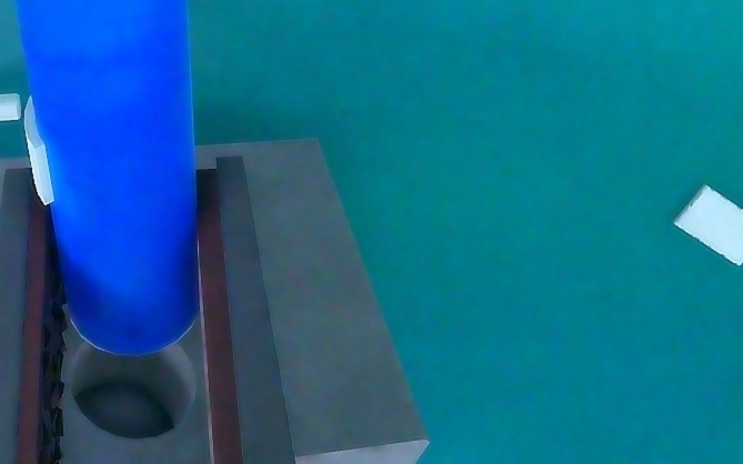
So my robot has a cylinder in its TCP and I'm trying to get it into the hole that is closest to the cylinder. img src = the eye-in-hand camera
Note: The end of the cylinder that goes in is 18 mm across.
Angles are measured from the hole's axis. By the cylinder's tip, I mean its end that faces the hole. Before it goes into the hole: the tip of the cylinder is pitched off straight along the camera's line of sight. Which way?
Toward the lens
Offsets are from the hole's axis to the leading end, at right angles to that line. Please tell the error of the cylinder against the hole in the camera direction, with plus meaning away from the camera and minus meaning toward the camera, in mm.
+1.0 mm
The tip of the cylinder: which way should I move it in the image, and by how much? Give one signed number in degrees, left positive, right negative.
12°
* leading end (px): [134, 304]
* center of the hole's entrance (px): [133, 379]
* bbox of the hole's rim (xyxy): [69, 324, 195, 438]
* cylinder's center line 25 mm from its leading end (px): [122, 180]
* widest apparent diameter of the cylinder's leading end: 133 px
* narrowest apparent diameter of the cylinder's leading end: 107 px
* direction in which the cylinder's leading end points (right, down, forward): [0.04, 0.70, 0.71]
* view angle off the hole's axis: 30°
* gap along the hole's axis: 17.7 mm
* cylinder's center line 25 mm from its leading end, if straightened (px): [164, 194]
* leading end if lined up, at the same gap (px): [151, 315]
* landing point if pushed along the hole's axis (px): [117, 368]
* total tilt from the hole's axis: 13°
